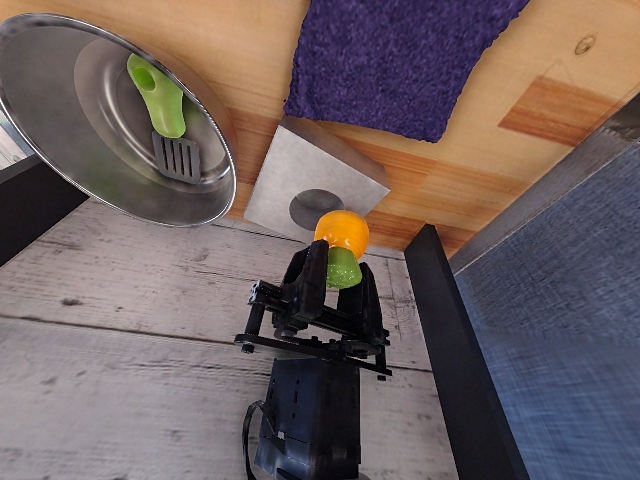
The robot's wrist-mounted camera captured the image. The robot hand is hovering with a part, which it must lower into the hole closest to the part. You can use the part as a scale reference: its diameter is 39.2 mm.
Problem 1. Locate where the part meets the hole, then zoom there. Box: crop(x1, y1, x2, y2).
crop(270, 140, 440, 310)
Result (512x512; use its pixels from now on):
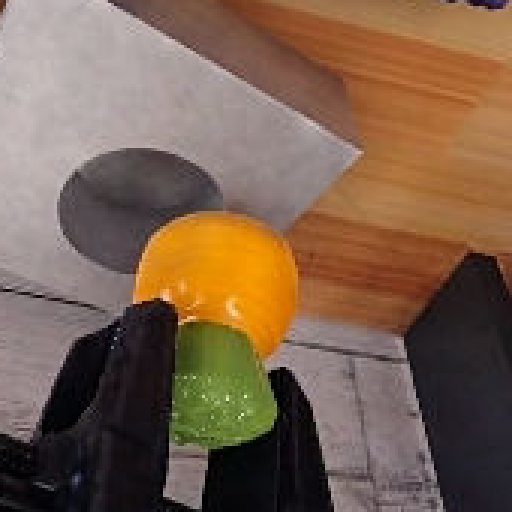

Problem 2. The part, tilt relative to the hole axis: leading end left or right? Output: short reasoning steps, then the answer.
Leading end at (217, 257)
50 mm back along its center line: (201, 437)
If it were straight, that would be at (220, 428)
The difference has a component of 17.7 px left
At about 4.86 px/mm, that's 17.7 / 4.86 = 3.6 mm
Its rear end leans asin(3.6 / 50) = 4° that way, so its leading end points right
Final answer: Right

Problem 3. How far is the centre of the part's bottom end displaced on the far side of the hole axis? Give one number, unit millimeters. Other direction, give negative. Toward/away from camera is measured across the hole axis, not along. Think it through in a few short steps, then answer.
Leading end at (217, 257), hole at (141, 217)
Gap along the axis ≈ 9.5 mm
Pushed straight in, it lands at (217, 232)
Its miss has a component of 11.9 px farther from the camera
Scale that way ≈ 2.87 px/mm
Offset = 11.9 / 2.87 = 4.1 mm
Final answer: 4.1

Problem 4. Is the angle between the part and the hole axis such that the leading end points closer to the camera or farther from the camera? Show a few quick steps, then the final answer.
If it were straight, the part would be seen about 44° from end-on
It's seen about 49° from end-on
Its rear end leans 49 - 44 = 5° farther from the camera, so its leading end points closer to the camera
Final answer: Closer
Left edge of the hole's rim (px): (56, 214)
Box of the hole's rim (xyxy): [58, 147, 226, 275]
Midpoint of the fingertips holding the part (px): (195, 352)
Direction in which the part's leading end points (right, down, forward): [0.13, -0.80, 0.59]
